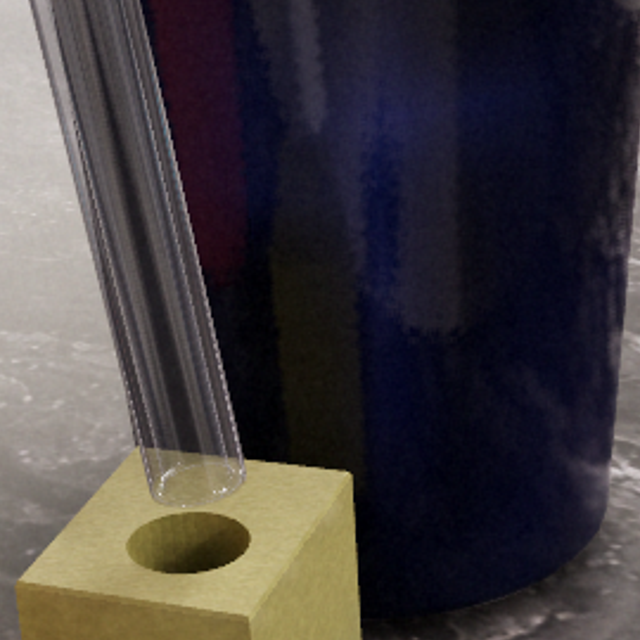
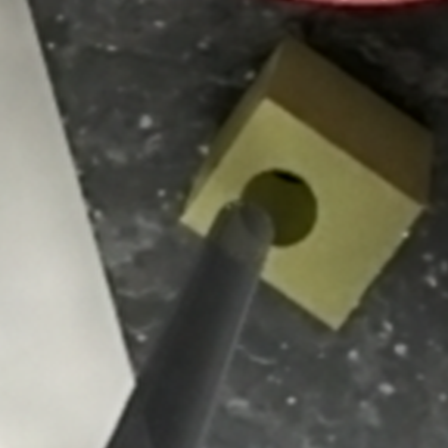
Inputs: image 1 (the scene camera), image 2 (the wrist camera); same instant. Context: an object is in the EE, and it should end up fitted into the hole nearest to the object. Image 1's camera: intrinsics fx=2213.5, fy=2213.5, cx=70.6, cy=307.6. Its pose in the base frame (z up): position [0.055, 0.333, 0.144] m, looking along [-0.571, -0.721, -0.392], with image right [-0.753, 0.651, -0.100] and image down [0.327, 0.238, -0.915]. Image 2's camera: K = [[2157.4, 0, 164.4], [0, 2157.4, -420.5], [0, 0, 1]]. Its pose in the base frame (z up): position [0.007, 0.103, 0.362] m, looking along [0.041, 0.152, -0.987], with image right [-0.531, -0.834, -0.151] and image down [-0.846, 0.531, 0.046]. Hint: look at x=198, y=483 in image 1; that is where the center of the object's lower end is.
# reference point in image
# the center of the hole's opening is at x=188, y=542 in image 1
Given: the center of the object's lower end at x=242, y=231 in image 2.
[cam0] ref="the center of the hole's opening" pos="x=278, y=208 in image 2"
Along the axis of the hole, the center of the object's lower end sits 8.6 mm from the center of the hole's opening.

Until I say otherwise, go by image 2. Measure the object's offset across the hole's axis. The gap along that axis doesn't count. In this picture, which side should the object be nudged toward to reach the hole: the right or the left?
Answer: It should be nudged toward the right.

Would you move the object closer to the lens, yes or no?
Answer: Yes

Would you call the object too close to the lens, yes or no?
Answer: No

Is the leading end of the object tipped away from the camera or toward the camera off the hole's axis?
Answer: away
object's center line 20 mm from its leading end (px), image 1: x=153, y=292
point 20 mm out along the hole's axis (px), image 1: x=171, y=357
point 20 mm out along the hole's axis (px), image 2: x=264, y=254
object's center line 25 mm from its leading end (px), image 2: x=226, y=270
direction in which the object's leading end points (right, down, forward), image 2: [0.12, 0.08, 0.99]
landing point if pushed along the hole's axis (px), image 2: x=249, y=211
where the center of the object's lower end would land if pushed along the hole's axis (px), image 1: x=205, y=563
